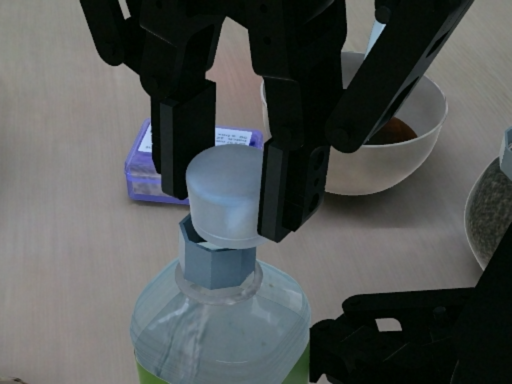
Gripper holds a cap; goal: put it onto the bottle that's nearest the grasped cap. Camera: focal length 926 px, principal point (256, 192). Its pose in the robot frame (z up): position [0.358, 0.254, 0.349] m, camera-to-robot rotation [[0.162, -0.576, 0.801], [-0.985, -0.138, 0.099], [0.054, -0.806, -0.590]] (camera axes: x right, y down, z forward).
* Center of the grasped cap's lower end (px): (238, 217)
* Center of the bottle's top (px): (218, 227)
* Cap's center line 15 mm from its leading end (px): (237, 183)
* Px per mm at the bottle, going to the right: 2.9
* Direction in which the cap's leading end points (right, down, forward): [0.00, 0.76, 0.65]
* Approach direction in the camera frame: [-0.05, 0.81, 0.59]
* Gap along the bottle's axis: 0.0061 m
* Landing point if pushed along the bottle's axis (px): (237, 231)
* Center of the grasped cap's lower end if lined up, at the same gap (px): (218, 213)

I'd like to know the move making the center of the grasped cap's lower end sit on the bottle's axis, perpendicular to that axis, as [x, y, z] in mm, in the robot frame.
[0.4, 6.8, 0.0]

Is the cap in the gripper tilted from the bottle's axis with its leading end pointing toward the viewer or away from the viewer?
Away

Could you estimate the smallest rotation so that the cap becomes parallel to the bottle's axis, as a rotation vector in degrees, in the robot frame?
[2, 5, 0]

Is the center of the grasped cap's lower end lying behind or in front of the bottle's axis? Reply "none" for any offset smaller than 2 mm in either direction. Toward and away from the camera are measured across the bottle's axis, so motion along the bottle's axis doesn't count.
none

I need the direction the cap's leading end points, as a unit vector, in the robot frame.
[0.08, -0.04, -1.00]

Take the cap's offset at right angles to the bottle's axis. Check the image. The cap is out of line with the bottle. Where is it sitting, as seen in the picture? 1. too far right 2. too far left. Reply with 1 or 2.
1

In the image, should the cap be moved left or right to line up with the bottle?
Left

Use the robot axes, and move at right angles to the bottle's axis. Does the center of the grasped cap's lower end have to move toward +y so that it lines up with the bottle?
Yes
